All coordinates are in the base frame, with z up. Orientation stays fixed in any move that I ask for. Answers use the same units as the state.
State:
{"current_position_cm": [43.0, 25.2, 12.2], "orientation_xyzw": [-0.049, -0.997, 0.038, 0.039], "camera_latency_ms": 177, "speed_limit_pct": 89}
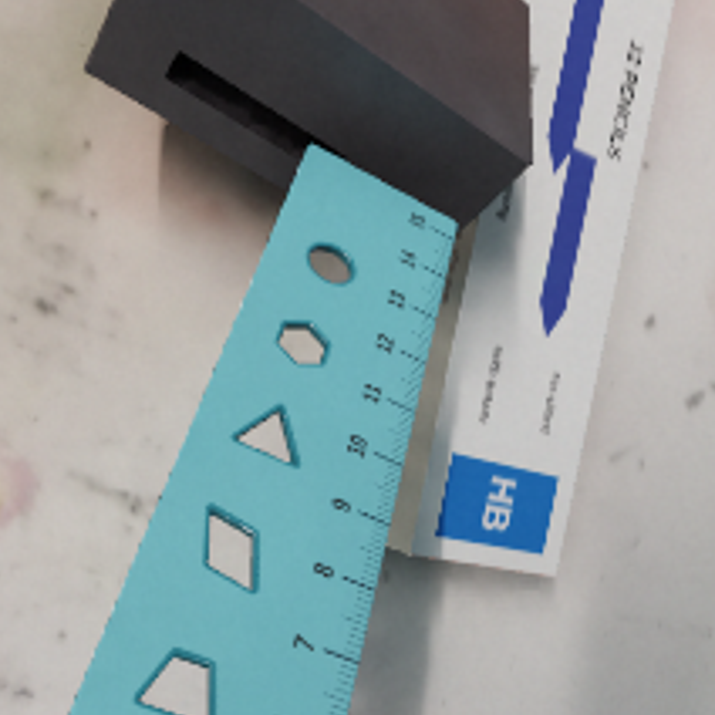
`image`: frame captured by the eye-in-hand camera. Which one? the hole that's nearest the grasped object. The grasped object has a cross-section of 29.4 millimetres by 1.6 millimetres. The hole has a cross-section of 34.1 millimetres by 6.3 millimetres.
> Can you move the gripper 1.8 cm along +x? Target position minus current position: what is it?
[1.8, 0.0, 0.0]
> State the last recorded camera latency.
177 ms
